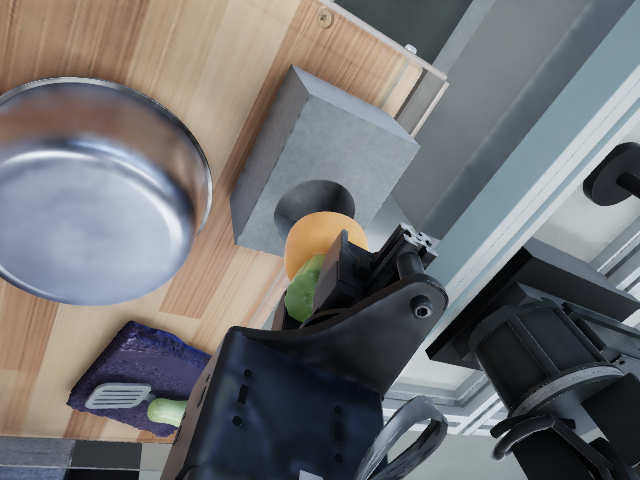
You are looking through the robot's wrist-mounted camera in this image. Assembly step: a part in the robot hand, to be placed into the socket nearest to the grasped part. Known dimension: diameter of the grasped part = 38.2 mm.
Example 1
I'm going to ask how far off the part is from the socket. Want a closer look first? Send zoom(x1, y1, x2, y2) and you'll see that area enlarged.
zoom(190, 140, 380, 330)
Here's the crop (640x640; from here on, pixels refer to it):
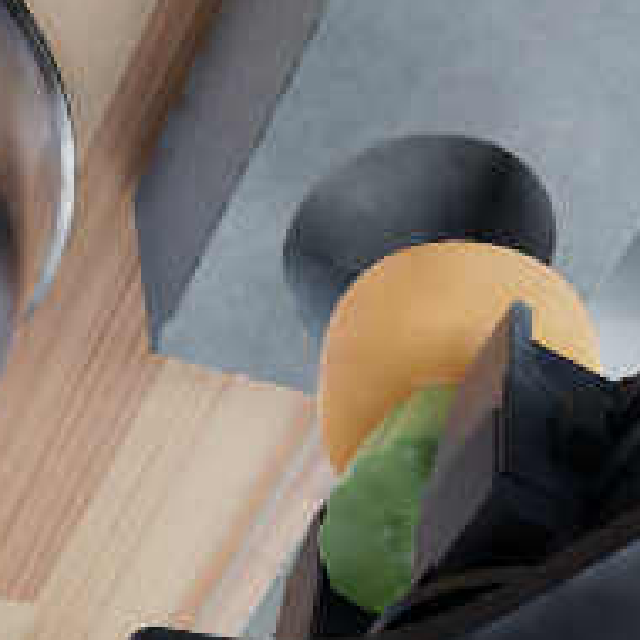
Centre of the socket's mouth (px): (421, 255)
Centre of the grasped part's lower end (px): (460, 354)
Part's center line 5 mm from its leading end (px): (460, 373)
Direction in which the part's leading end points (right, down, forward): [0.01, -0.52, 0.85]
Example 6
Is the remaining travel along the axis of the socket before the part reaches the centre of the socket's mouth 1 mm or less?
No
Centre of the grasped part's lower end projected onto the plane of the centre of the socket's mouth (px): (416, 244)
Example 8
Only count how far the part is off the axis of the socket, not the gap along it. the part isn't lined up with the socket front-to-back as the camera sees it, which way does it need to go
back, away from the camera
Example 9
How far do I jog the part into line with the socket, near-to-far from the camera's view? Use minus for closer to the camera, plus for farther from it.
+2.3 mm
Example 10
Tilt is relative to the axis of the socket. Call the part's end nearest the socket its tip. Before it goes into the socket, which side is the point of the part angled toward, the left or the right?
It's angled toward the right.
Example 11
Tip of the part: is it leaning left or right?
Right.
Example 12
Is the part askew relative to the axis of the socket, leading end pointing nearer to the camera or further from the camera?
Further
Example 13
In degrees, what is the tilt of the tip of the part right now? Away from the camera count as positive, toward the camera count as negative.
+10.5°
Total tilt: 15.3°
